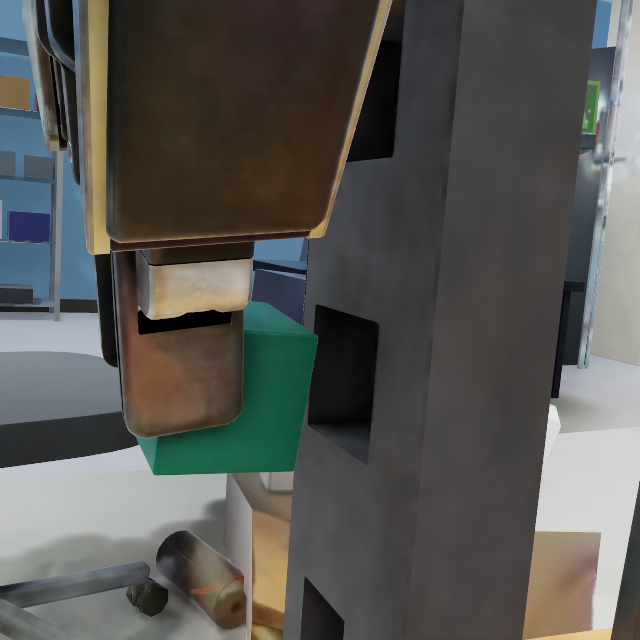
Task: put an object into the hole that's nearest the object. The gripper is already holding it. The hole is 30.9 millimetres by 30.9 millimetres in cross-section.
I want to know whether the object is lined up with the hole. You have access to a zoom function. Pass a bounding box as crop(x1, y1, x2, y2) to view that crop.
crop(170, 230, 510, 570)
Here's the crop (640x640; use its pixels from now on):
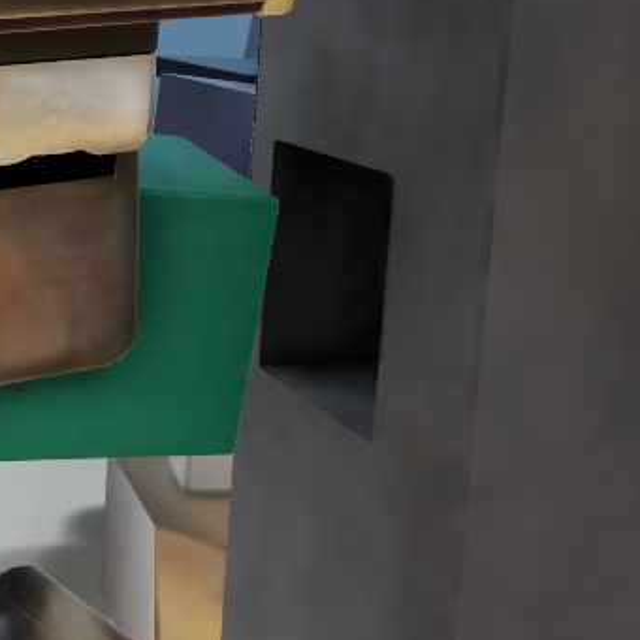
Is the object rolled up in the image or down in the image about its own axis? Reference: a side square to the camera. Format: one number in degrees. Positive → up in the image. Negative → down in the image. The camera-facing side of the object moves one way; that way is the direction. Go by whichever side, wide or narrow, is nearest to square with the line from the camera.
-18
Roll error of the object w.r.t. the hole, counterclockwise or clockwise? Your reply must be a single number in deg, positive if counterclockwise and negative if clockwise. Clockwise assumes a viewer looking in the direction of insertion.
-6
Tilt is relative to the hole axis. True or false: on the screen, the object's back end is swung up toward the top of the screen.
True
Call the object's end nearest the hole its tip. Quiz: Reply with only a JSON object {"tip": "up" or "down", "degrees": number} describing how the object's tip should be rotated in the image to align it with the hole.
{"tip": "up", "degrees": 4}
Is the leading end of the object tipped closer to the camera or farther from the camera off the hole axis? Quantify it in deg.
Farther, 1°
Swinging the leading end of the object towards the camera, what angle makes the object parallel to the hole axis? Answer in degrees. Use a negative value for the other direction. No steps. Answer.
1
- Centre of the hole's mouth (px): x=319, y=280
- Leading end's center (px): x=208, y=286
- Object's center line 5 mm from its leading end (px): x=168, y=284
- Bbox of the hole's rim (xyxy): [258, 138, 394, 444]
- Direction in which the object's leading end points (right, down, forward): [0.89, 0.07, 0.45]
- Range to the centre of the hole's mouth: 16.0 cm
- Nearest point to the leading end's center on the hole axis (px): x=207, y=284
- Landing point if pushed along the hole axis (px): x=320, y=281
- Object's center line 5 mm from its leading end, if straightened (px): x=168, y=287
